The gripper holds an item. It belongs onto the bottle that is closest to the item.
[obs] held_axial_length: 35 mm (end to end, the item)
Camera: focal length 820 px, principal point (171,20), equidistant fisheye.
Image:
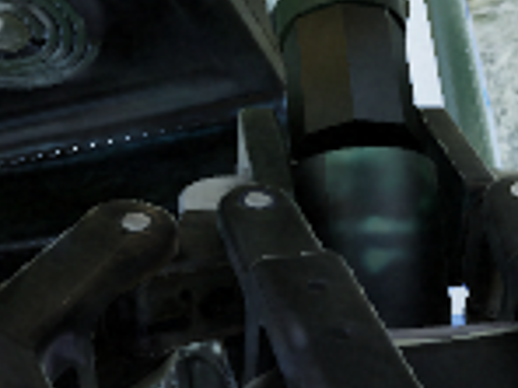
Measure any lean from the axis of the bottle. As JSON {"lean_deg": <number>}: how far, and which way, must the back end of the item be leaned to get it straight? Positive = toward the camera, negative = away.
{"lean_deg": 4}
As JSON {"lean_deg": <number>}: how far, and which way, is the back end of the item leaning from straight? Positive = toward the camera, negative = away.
{"lean_deg": -4}
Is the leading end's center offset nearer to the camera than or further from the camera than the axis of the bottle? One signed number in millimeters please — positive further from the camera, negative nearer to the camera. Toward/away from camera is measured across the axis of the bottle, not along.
0.3
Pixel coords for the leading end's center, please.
(355,179)
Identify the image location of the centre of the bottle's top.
(355,151)
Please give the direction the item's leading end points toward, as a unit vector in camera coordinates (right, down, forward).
[0.01, -0.84, 0.54]
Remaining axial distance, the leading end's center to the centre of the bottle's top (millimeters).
5.8 mm
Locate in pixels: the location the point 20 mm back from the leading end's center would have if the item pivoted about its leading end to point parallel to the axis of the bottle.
(364,279)
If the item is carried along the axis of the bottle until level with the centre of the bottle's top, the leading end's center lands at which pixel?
(353,152)
